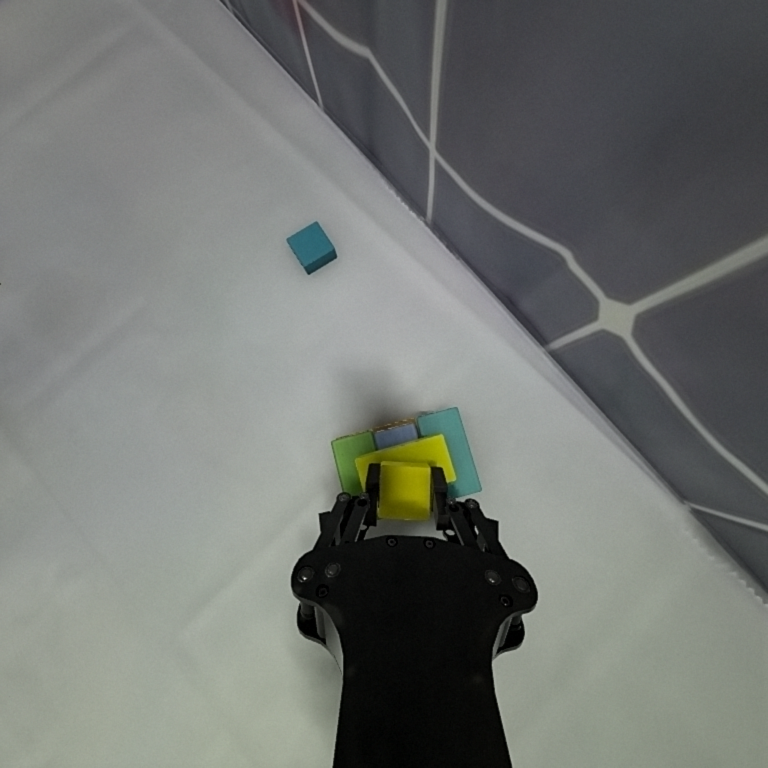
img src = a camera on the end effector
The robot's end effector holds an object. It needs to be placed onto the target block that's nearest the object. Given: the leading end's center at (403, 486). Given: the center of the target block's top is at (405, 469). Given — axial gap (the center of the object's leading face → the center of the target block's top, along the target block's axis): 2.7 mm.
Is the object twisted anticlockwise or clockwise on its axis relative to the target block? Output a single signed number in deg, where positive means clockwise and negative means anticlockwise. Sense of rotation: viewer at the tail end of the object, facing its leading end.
19
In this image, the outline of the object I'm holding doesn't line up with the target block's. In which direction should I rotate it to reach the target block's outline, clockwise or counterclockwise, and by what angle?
Counterclockwise, 19°.
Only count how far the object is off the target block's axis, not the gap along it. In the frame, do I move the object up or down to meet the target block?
up
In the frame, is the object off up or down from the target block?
down
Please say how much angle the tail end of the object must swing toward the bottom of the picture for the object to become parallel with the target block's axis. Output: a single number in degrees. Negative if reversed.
-2
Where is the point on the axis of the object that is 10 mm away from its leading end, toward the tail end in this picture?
(404, 490)
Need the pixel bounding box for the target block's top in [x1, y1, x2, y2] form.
[354, 433, 457, 506]
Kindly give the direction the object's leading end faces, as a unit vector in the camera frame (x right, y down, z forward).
[0.02, 0.09, 1.00]
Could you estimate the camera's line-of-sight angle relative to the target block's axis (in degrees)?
9°
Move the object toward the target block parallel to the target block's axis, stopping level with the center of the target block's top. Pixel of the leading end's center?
(403, 485)
